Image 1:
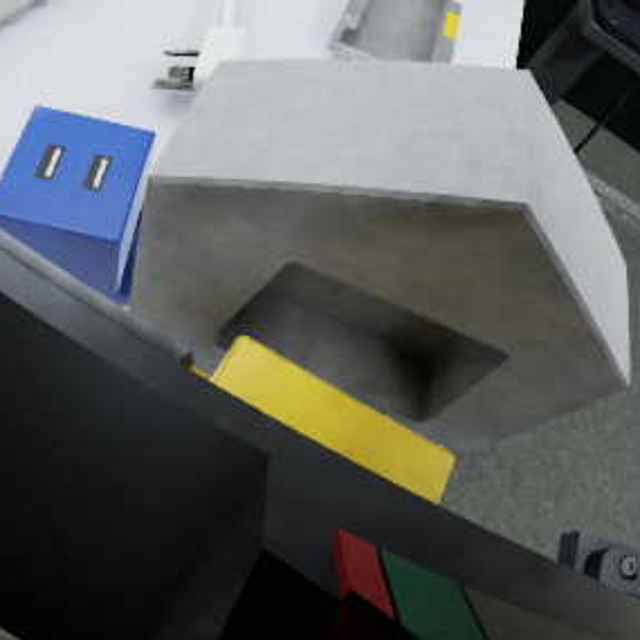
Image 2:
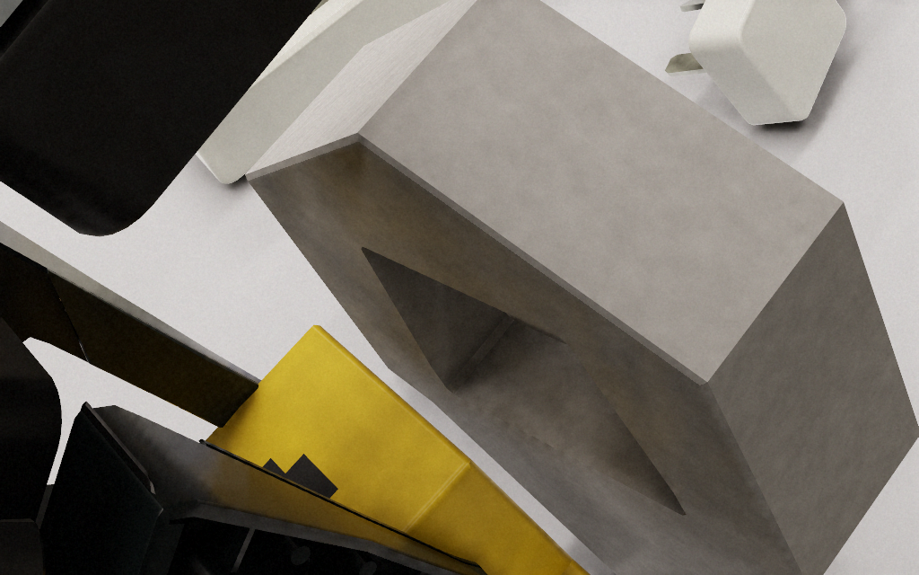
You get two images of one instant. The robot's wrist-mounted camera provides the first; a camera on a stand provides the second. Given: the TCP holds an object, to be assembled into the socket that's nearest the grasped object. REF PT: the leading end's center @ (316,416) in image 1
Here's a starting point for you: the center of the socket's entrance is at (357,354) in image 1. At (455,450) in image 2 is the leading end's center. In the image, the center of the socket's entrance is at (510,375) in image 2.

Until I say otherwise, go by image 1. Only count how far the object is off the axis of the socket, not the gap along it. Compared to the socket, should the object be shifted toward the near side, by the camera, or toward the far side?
Toward the near side, 4.1 mm.
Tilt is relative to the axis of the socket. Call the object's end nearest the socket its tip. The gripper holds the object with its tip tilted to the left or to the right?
The tip is tilted to the right.
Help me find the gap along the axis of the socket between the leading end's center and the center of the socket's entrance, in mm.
13.8
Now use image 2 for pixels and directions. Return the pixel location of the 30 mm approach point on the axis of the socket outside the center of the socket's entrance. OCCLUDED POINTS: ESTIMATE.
(392,522)
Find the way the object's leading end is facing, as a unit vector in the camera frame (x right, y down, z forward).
[0.68, -0.73, 0.10]
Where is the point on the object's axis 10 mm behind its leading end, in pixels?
(412,497)
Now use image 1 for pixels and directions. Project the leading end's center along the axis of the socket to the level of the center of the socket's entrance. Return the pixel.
(332,357)
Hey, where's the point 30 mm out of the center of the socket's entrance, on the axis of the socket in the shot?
(322,494)
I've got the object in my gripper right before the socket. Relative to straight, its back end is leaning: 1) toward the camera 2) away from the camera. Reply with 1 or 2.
2
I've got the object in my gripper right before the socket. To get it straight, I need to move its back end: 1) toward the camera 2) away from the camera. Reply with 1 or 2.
1
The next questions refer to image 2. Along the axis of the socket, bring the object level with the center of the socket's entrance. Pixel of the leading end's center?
(507,385)
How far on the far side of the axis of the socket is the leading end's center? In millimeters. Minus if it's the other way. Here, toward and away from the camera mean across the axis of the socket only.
6.4
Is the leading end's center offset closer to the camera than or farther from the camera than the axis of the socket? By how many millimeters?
6.4 mm farther
